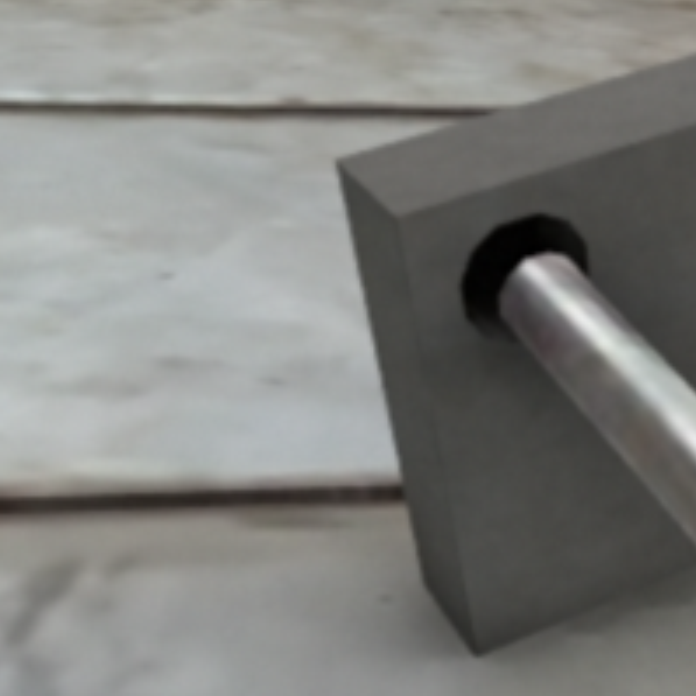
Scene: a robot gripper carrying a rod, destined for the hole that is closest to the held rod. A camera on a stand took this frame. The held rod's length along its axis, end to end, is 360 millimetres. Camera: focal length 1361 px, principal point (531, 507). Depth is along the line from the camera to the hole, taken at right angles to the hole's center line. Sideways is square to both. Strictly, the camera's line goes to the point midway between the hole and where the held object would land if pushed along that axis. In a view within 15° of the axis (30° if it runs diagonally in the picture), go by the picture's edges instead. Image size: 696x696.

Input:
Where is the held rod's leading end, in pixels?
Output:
(537, 291)

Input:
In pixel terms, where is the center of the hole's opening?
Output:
(526, 279)

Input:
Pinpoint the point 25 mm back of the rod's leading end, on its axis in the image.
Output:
(648, 436)

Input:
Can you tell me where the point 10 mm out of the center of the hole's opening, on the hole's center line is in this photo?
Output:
(569, 316)

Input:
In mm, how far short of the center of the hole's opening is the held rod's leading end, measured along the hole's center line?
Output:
1.6 mm

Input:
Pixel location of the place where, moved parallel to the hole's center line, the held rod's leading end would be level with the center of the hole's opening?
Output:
(531, 285)

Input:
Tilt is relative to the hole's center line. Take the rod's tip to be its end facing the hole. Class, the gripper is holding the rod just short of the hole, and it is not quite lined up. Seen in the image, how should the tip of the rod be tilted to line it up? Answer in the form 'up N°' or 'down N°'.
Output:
down 8°

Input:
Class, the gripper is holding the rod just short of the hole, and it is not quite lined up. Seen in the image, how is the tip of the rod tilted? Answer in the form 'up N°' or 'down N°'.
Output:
up 8°

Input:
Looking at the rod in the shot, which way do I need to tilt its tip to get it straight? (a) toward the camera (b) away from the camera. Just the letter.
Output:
b

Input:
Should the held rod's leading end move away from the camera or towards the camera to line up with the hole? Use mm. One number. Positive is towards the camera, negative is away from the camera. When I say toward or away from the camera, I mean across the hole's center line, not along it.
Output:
1.0

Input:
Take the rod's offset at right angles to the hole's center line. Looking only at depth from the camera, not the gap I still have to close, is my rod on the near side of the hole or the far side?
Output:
It's on the far side.
